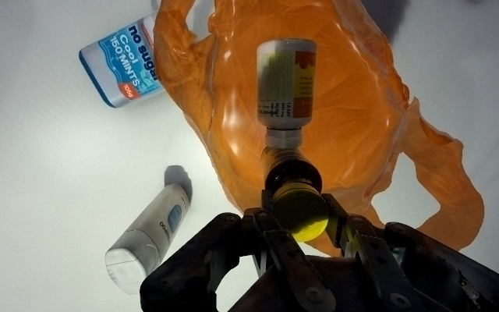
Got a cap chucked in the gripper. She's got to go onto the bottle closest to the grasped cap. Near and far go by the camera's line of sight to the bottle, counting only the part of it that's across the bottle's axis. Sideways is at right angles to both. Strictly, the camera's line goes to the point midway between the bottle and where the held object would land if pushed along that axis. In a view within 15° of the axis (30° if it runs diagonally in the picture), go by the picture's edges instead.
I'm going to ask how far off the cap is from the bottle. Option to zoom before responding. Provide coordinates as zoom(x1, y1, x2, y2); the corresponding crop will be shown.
zoom(220, 150, 320, 250)
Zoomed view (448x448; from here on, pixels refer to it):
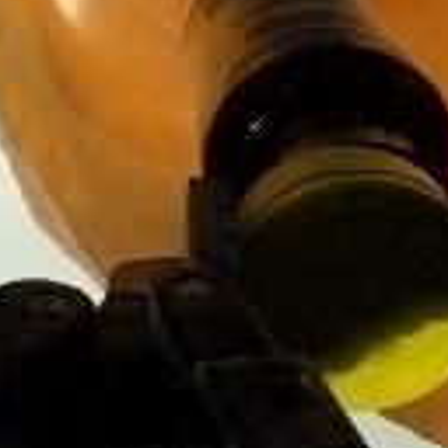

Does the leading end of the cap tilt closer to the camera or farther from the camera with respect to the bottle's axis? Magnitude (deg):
3.1° farther

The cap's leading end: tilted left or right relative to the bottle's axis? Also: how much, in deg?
0.2° right

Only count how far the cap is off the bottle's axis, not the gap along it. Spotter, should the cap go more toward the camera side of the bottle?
Yes

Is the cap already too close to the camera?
No

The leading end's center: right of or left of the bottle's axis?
left
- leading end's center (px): [342, 256]
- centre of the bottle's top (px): [359, 229]
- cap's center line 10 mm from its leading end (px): [354, 288]
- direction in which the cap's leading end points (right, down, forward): [0.03, -0.25, 0.97]
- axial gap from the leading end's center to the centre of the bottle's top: 3.8 mm
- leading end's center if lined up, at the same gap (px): [364, 240]
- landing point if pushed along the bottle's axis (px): [337, 245]
